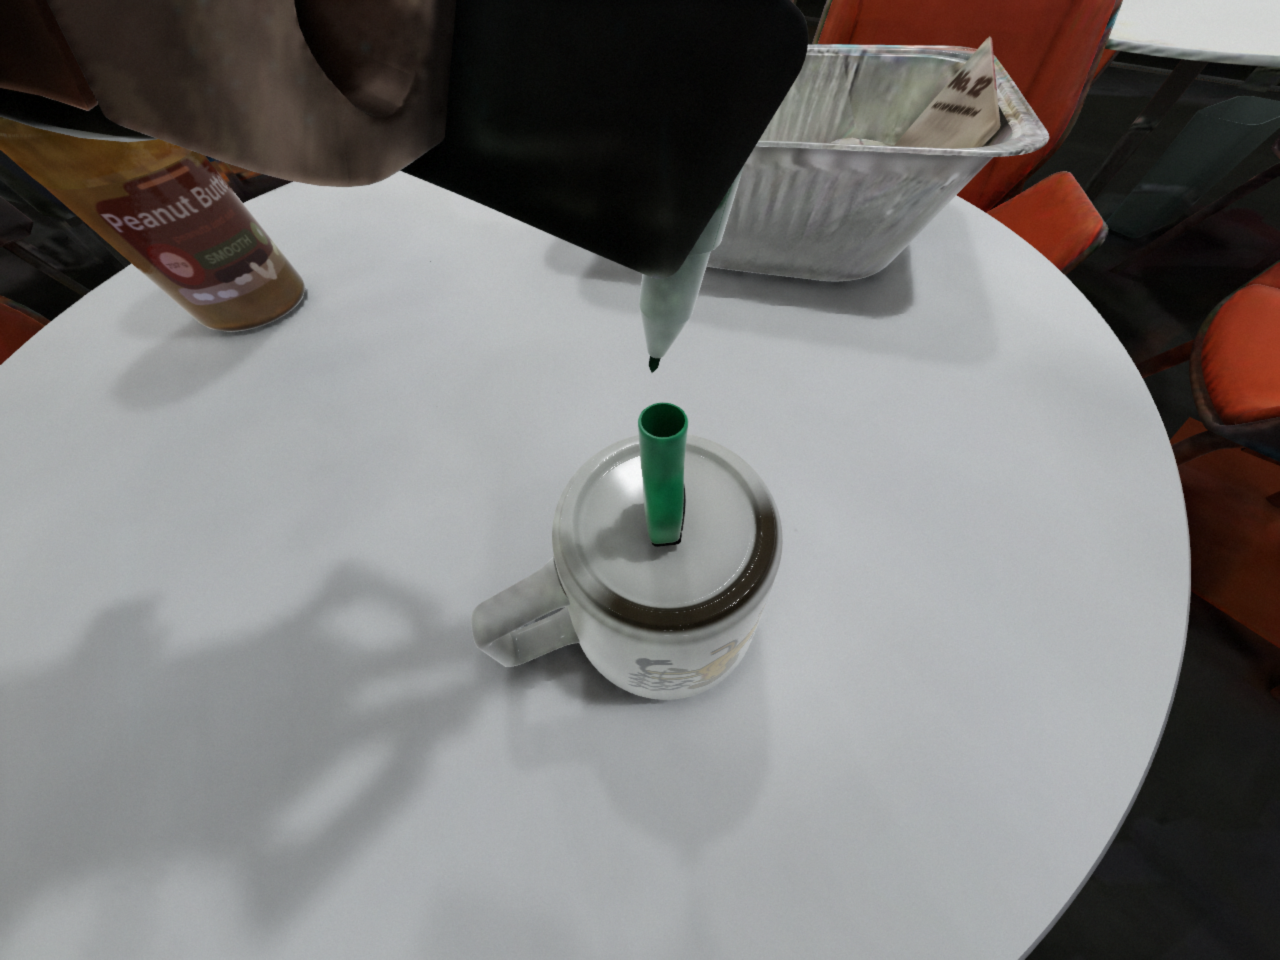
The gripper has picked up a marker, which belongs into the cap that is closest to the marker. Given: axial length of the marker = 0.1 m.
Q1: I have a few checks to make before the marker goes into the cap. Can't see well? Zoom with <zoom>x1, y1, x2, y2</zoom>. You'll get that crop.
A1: <zoom>540, 240, 770, 470</zoom>
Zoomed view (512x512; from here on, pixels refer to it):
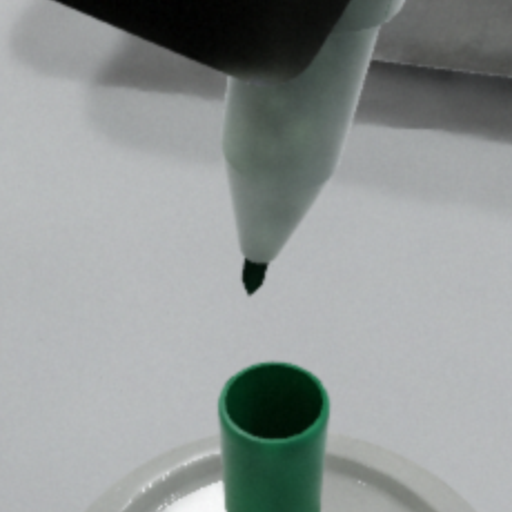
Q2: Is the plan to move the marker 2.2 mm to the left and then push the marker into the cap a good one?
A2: No. That move goes the wrong way. Swing the marker's tail end 10° to the left and 3° further from the camera, pivoting on its bottom. Move the marker 2.2 mm to the right. Then push it straight in.
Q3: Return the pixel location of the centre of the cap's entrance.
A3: (273, 401)
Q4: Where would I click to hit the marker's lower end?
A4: (248, 297)
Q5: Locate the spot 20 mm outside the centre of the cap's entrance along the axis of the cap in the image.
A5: (276, 226)
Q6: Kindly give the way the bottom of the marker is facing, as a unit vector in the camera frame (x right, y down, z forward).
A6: [-0.13, 0.49, 0.86]
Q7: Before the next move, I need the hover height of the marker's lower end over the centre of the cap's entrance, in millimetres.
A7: 13.7 mm
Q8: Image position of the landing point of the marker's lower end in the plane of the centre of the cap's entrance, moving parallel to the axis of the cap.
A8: (250, 407)
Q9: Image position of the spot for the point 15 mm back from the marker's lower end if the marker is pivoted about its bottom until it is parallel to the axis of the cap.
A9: (245, 126)
